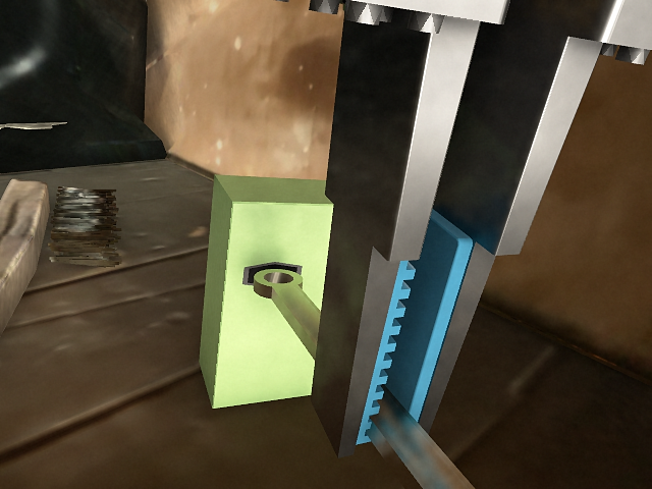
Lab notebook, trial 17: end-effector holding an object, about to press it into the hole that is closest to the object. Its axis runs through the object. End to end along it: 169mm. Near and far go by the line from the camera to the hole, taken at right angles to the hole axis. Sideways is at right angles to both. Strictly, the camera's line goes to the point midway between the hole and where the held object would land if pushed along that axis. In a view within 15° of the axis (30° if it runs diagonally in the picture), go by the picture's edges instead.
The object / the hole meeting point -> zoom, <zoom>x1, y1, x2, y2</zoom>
<zoom>170, 210, 360, 400</zoom>
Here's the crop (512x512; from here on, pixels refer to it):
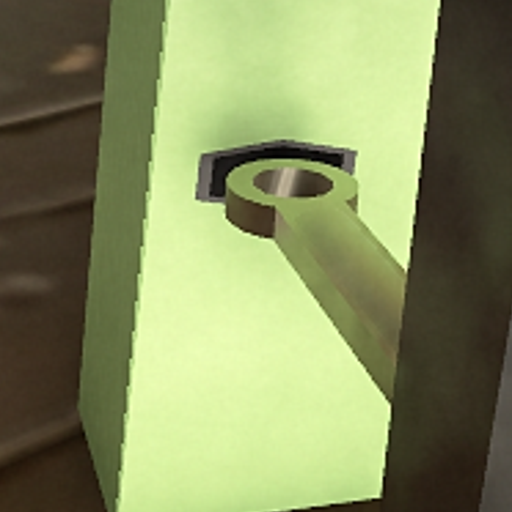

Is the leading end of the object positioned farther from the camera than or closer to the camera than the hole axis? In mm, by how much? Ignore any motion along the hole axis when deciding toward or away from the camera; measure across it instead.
closer, 7.0 mm

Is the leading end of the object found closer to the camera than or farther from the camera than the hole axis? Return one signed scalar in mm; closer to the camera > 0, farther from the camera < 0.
+7.0

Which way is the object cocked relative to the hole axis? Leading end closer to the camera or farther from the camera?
farther

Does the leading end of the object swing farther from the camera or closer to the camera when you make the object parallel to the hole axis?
closer

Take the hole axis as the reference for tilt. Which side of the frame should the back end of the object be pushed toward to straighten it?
Left
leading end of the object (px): [273, 174]
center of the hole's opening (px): [277, 175]
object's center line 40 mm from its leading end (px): [381, 311]
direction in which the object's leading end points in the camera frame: [-0.38, -0.32, 0.87]
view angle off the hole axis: 33 degrees
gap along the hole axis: 10.3 mm
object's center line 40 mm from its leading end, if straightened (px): [380, 342]
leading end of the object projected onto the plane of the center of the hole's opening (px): [251, 140]
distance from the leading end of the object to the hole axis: 7.1 mm
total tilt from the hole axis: 6 degrees
